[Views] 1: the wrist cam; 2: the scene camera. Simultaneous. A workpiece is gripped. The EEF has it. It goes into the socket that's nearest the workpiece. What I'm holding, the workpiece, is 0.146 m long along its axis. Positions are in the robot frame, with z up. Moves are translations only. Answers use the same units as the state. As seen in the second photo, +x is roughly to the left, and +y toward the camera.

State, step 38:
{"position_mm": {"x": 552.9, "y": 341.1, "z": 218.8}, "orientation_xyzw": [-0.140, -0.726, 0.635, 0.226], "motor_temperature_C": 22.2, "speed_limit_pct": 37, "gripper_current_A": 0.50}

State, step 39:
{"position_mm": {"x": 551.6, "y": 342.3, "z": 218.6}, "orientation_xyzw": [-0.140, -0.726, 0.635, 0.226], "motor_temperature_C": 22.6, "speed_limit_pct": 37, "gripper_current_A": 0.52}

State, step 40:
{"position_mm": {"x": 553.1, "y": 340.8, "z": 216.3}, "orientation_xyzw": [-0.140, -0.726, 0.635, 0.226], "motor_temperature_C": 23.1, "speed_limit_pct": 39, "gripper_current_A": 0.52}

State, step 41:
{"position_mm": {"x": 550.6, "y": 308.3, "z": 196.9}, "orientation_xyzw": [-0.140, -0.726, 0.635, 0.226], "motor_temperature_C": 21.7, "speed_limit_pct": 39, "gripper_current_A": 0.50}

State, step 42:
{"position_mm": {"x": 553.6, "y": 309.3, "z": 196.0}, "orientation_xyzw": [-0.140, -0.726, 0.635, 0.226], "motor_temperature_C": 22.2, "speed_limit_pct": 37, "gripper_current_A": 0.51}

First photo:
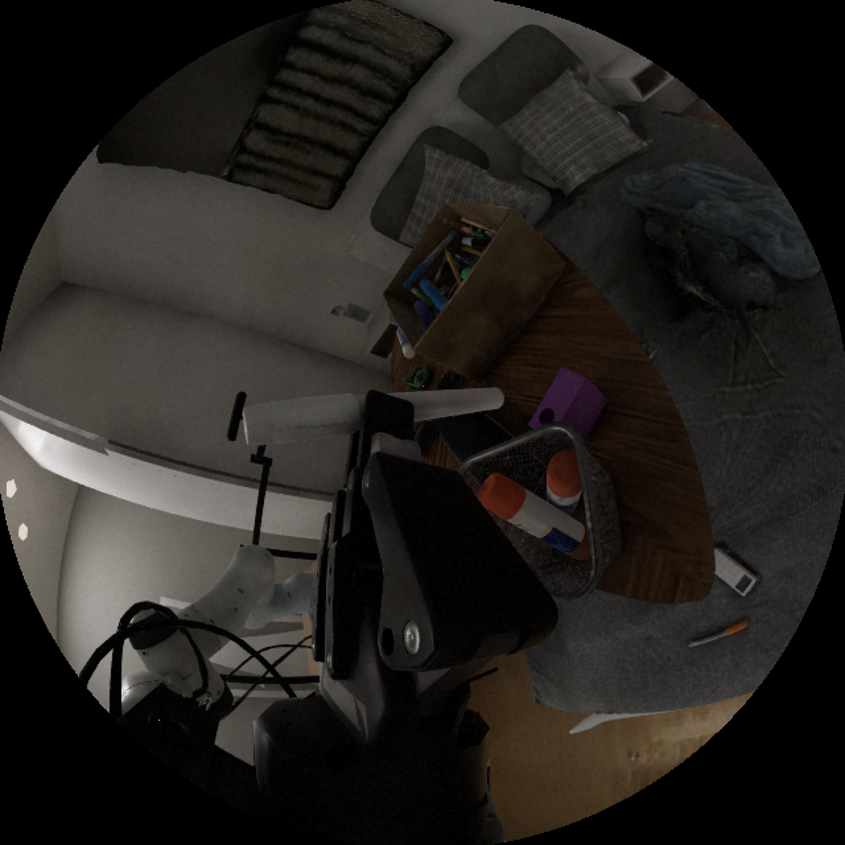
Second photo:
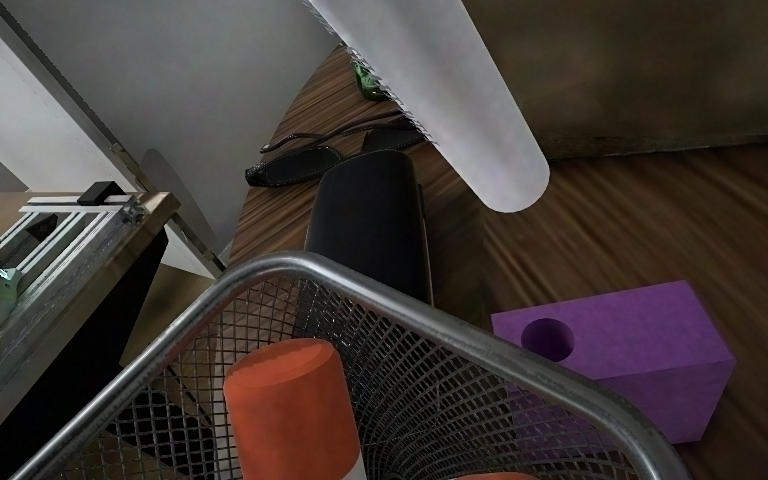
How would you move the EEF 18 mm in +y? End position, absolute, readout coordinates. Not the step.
{"x": 553.6, "y": 327.3, "z": 196.0}
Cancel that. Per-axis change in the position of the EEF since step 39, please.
{"x": 2.0, "y": -33.0, "z": -22.6}
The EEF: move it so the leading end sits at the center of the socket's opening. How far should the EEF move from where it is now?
{"x": -4.6, "y": -4.8, "z": -65.5}
